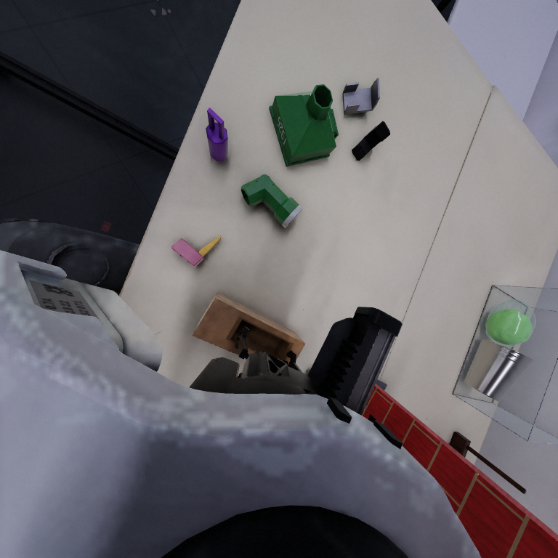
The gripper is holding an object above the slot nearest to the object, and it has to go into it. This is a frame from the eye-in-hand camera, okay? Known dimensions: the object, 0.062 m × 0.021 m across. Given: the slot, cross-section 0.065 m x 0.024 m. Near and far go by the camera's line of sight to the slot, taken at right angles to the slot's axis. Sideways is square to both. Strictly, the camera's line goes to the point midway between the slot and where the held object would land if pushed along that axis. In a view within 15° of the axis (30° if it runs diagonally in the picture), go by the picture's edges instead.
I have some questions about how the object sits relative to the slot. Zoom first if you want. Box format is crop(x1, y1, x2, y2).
crop(190, 280, 320, 410)
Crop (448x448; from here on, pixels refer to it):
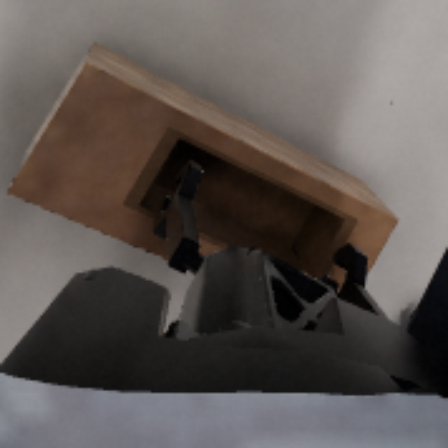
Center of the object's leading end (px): (256, 229)
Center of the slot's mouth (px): (247, 212)
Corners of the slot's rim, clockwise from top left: (178, 137), (345, 219), (310, 280), (138, 205)
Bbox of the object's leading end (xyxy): [160, 168, 346, 287]
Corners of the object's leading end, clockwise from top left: (180, 168), (346, 254), (329, 287), (160, 203)
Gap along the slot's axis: 0.0059 m
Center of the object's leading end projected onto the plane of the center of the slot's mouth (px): (253, 221)
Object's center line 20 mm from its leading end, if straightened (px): (271, 262)
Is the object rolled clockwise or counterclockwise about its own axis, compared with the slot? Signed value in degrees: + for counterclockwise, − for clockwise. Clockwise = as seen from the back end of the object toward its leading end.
0
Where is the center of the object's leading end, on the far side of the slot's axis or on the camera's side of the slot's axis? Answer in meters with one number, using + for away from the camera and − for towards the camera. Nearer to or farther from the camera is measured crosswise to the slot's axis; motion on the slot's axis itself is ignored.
+0.0036
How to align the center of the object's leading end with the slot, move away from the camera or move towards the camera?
Towards
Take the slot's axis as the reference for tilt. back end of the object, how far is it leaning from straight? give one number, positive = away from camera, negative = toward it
-9°
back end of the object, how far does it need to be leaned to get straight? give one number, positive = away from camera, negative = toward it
+9°
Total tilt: 9°
